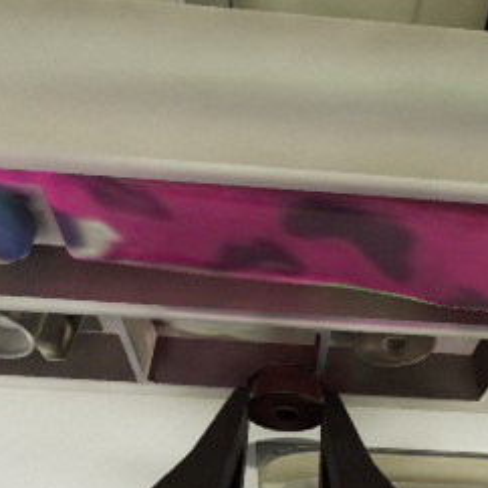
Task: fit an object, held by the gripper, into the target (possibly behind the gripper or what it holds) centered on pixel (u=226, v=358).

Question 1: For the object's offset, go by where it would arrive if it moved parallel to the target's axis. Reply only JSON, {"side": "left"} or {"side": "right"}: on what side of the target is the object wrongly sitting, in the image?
{"side": "right"}

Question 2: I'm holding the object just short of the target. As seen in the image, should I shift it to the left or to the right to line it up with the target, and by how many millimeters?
To the left, 15.7 mm

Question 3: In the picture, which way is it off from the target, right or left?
right

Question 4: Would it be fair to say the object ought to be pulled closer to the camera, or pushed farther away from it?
pulled

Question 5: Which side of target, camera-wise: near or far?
Far.
